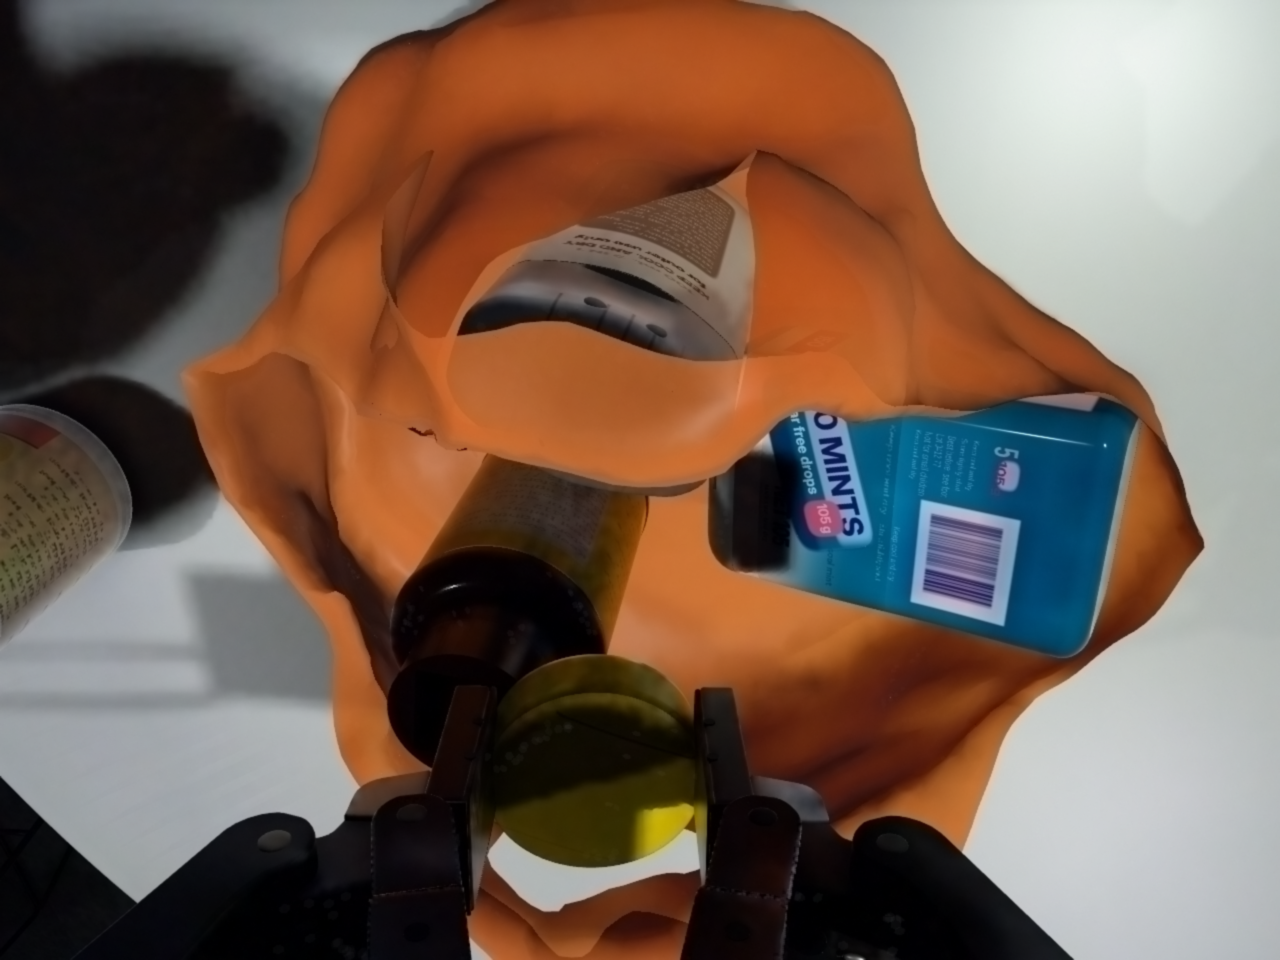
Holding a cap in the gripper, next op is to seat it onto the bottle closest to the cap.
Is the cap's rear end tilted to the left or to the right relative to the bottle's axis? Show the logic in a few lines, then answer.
Leading end at (593, 737)
10 mm back along its center line: (594, 773)
If it were straight, that would be at (584, 773)
The difference has a component of 9.9 px to the right
At about 5.35 px/mm, that's 9.9 / 5.35 = 1.9 mm
Its rear end leans asin(1.9 / 10) = 11° that way, so its leading end points to the left
Answer: right

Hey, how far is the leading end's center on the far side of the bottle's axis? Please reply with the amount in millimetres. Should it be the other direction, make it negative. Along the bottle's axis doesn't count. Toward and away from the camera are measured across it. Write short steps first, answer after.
Leading end at (593, 737), bottle at (463, 719)
Gap along the axis ≈ 6.9 mm
Pushed straight on, it lands at (600, 714)
Its miss has a component of 50.4 px nearer to the camera
Scale that way ≈ 3.77 px/mm
Offset = 50.4 / 3.77 = 13.4 mm
Answer: -13.4

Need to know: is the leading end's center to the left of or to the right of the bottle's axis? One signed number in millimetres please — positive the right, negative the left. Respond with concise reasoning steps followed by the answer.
Leading end at (593, 737), bottle at (463, 719)
Gap along the axis ≈ 6.9 mm
Pushed straight on, it lands at (600, 714)
Its miss has a component of 126.6 px to the right
Scale that way ≈ 4.92 px/mm
Offset = 126.6 / 4.92 = 25.7 mm
Answer: +25.7

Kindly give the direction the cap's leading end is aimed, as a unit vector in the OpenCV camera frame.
[-0.05, -0.46, 0.89]

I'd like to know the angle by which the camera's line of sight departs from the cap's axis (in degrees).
41°

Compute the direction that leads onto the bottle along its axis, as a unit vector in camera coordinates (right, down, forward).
[0.14, -0.45, 0.88]
